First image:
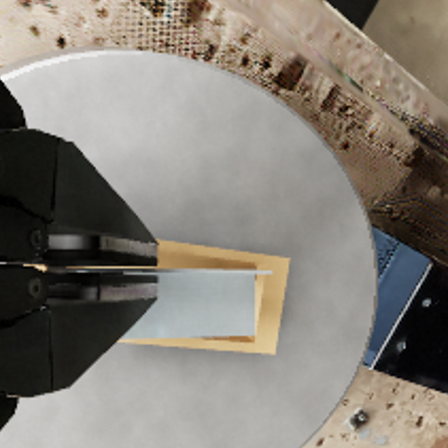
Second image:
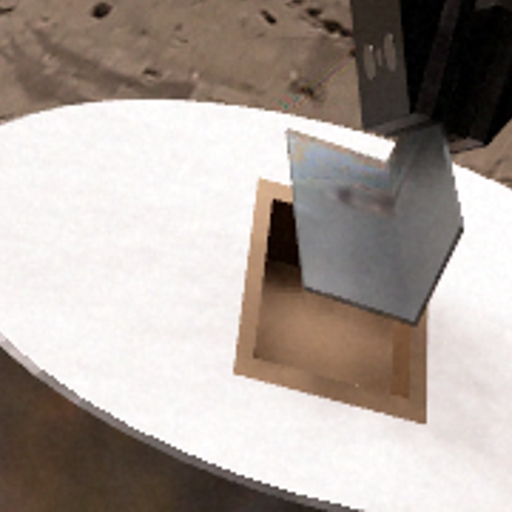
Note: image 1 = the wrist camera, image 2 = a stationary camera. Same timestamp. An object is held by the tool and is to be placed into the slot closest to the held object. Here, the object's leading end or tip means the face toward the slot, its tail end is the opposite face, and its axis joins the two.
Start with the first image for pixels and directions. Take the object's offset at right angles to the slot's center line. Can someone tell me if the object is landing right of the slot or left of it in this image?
It's landing left of it.
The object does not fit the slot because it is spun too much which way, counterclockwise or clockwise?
counterclockwise
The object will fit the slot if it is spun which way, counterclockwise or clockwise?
clockwise
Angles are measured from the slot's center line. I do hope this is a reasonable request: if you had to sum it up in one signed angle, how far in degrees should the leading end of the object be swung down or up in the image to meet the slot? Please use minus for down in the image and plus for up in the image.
+7°
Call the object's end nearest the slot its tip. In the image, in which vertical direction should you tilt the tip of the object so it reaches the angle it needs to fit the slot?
Up
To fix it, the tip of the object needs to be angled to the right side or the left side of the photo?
It needs to be angled to the right side.
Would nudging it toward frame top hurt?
No
